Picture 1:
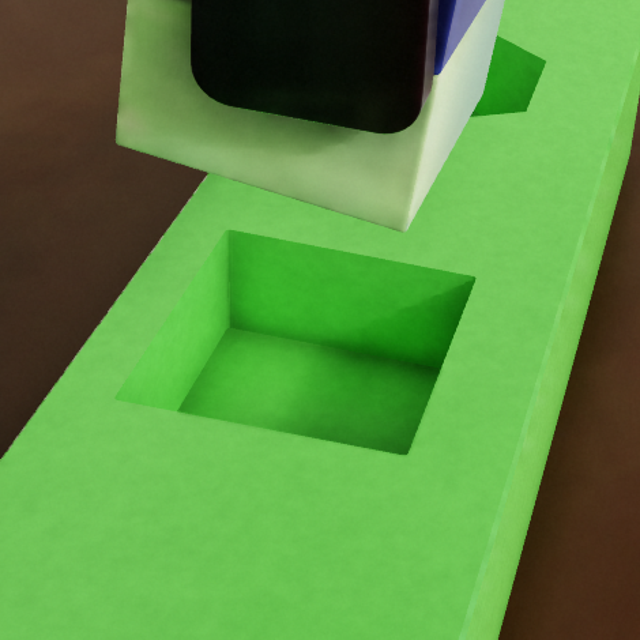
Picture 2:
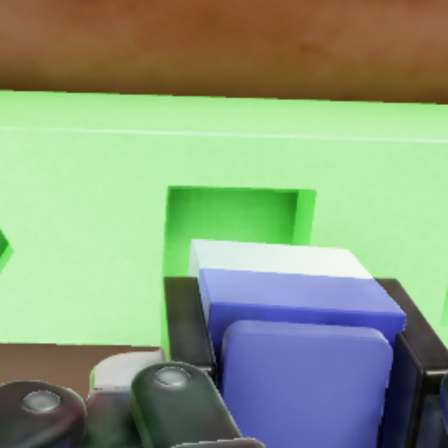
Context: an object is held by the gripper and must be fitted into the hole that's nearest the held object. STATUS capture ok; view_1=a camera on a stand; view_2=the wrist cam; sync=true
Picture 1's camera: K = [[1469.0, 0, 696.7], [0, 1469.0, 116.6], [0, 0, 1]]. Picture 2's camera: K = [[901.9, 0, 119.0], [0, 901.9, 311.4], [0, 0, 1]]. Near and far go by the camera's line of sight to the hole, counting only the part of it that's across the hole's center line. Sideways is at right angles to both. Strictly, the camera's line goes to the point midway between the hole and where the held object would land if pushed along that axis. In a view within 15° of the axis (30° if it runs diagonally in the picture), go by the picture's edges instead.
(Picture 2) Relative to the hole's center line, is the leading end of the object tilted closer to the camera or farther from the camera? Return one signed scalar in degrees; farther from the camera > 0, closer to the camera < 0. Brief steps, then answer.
Leading end at [260, 317]
30 mm back along its center line: [286, 376]
If it were straight, that would be at [287, 393]
The difference has a component of 16.1 px closer to the camera
At about 4.83 px/mm, that's 16.1 / 4.83 = 3.3 mm
Its rear end leans asin(3.3 / 30) = 6° that way, so its leading end points farther from the camera
So: 6

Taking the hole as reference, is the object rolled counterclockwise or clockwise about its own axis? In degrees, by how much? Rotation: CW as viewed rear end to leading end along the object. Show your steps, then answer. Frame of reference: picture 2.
Across its leading end, its midline runs from [183, 312] to [336, 322]
Matched to the hole, that would run from [183, 315] to [336, 320]
So it's rolled about 2° clockwise
So: 2° clockwise

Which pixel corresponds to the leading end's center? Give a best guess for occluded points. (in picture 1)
[313, 118]

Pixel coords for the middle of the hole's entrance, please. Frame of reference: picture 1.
[309, 333]

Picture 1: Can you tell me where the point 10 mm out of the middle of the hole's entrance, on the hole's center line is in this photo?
[311, 270]

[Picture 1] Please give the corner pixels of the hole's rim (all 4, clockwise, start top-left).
[226, 228], [476, 276], [407, 456], [113, 399]

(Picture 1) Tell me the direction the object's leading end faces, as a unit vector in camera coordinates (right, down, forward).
[-0.27, 0.83, 0.49]

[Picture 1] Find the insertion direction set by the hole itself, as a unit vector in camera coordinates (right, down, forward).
[-0.16, 0.84, 0.51]

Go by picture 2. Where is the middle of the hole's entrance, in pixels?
[235, 257]

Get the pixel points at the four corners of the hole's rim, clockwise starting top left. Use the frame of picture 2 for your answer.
[167, 185], [317, 189], [298, 323], [159, 320]

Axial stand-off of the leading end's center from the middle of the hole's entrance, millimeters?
32.5 mm

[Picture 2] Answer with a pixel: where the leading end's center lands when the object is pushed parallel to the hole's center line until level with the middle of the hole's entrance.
[238, 256]

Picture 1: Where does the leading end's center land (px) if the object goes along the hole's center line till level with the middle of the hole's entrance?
[308, 337]
